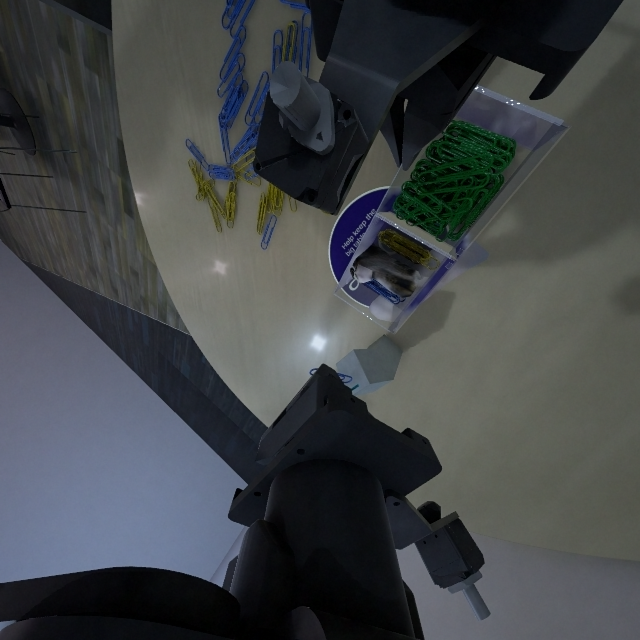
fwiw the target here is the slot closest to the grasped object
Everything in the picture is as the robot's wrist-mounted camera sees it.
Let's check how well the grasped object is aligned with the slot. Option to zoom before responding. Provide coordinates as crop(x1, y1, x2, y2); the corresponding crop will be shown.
crop(310, 320, 410, 420)
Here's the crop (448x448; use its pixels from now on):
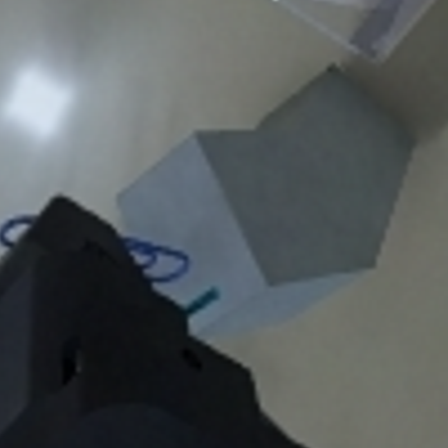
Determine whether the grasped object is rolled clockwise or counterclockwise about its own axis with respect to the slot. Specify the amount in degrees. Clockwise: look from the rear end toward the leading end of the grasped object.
Unclear from this view: somewhere between 3° counterclockwise and 32° counterclockwise. I'd look again from closer, or from another side.
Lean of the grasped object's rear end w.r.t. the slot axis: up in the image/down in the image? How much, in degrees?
16° up
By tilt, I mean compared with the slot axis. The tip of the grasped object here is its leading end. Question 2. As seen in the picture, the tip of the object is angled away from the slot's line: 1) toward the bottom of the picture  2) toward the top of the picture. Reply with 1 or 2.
1
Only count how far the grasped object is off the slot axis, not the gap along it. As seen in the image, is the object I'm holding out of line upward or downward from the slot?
upward
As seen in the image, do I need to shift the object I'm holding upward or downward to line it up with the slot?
downward
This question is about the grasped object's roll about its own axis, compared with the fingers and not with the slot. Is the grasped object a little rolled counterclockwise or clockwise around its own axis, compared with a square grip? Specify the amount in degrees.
Can't tell exactly from this view: somewhere between 25° clockwise and 4° counterclockwise. A closer look or another angle would help.
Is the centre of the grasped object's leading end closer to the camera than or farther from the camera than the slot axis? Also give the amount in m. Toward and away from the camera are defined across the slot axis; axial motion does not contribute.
0.0004 m farther
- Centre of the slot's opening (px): (200, 302)
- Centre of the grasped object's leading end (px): (183, 272)
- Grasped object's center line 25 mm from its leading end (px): (100, 250)
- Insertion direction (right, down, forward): [0.77, 0.07, 0.63]
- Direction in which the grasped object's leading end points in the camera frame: [0.77, 0.33, 0.55]
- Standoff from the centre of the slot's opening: 0.0031 m
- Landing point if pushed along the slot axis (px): (193, 270)
